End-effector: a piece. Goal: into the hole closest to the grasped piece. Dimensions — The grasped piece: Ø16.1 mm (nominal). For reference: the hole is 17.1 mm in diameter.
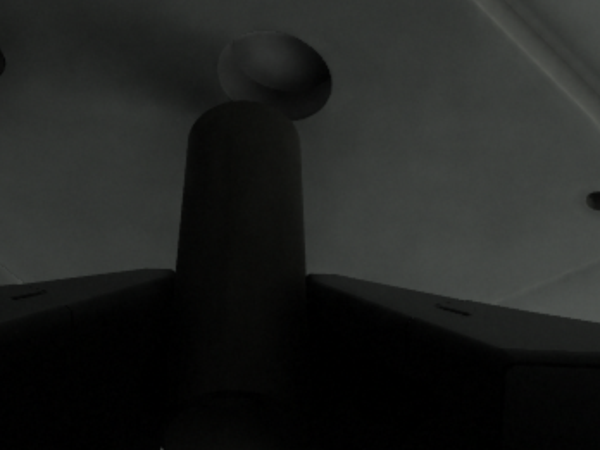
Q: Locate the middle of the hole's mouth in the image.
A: (273, 78)
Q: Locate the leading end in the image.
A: (244, 143)
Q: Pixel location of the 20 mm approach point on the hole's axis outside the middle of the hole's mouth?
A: (244, 170)
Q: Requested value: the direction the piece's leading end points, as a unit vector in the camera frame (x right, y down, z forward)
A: [0.06, -0.51, 0.86]
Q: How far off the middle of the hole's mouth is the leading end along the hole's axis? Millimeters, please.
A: 12.1 mm
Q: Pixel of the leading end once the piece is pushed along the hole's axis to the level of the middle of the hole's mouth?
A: (262, 89)
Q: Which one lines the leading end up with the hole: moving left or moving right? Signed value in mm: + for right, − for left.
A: 1.2
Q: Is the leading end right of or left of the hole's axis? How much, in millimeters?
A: Left, 1.2 mm
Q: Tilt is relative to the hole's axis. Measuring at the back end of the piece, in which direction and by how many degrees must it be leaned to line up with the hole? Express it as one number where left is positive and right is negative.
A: +11°
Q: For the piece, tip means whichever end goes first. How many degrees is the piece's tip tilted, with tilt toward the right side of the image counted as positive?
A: -11°
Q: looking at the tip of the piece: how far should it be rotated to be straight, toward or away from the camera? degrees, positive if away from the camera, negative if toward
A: -7°
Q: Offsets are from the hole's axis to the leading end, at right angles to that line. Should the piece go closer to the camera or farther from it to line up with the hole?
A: Closer
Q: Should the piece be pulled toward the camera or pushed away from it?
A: pulled
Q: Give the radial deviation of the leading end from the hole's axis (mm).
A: 3.2 mm
